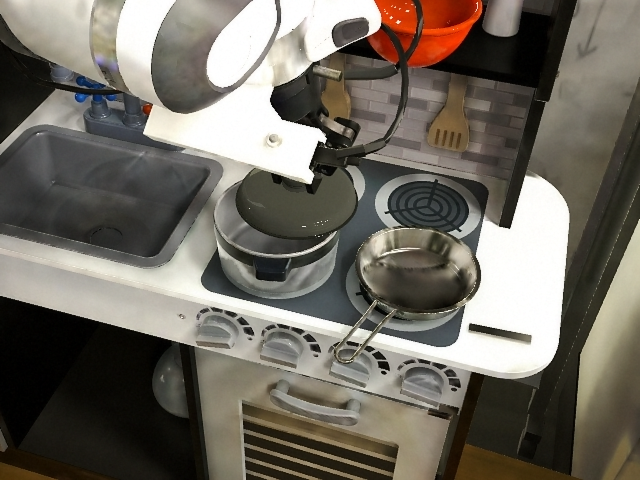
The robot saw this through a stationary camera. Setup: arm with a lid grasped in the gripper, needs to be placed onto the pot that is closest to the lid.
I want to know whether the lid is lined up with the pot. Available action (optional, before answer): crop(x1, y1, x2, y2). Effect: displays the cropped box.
crop(170, 70, 430, 330)
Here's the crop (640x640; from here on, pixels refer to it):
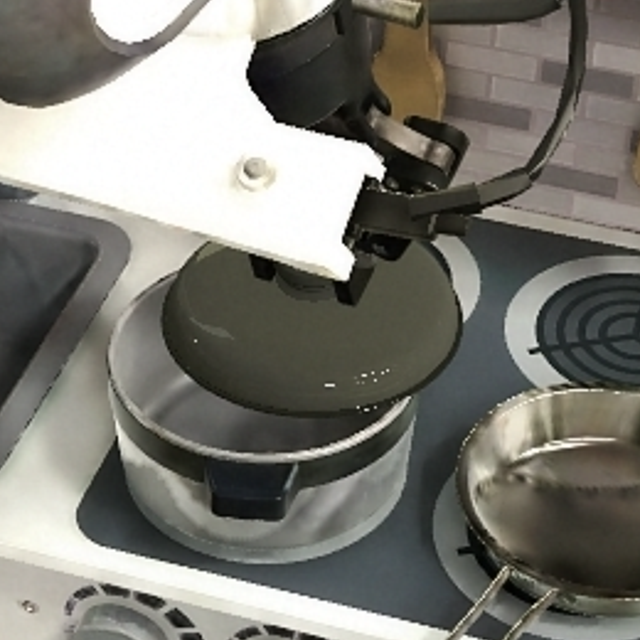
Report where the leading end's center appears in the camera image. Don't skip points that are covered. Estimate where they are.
(312, 320)
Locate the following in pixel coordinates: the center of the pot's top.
(265, 348)
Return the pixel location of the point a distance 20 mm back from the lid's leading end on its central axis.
(313, 280)
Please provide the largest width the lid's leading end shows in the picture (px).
300 px
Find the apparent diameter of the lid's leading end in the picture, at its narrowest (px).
189 px
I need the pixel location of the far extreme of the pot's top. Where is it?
(268, 251)
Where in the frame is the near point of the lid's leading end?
(312, 420)
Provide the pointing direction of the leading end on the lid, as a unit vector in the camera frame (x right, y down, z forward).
[-0.03, 0.74, 0.67]
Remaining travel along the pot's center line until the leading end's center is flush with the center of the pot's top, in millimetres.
1.9 mm
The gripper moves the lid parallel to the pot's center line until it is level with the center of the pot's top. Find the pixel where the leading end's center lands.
(312, 323)
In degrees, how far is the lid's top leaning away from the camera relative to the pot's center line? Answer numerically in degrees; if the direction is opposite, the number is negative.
1
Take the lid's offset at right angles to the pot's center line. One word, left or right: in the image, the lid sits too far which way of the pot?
right
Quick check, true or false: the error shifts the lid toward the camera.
False
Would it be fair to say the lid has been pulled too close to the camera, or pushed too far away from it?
pushed
